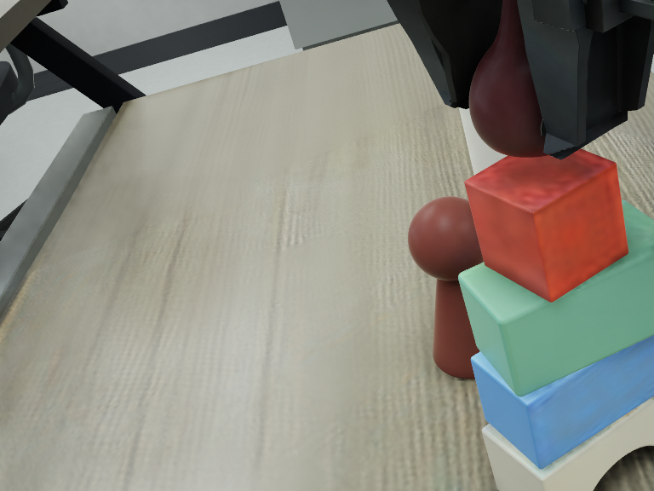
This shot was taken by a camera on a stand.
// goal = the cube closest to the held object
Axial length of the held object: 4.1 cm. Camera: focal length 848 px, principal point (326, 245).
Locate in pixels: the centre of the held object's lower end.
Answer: (536, 129)
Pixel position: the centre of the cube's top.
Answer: (537, 170)
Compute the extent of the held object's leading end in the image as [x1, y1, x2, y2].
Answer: [480, 101, 595, 159]
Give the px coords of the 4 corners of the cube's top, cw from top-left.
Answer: (460, 178), (543, 132), (620, 160), (530, 213)
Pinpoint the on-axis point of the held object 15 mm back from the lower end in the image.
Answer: (531, 77)
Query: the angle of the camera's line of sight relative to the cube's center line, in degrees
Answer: 61°
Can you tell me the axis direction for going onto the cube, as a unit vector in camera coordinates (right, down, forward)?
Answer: [0.28, 0.81, 0.51]
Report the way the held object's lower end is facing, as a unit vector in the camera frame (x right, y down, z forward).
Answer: [0.23, 0.78, 0.58]
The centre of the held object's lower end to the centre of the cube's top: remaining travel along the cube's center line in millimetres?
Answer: 11.3 mm
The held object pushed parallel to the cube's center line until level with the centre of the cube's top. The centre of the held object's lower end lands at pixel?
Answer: (543, 166)
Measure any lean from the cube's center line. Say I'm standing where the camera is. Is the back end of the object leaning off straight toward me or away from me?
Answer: Toward
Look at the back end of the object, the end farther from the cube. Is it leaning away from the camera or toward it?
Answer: Toward it
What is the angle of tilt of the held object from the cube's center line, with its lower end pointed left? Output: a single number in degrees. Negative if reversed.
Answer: 4
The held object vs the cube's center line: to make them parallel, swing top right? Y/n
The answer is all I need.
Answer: No
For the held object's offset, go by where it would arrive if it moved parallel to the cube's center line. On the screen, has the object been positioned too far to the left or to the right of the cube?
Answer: It has been positioned too far to the right.
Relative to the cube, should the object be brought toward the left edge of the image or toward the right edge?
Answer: It should be brought toward the left edge.
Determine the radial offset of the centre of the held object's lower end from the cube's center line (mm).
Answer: 2.3 mm
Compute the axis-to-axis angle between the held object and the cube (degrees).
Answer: 5°
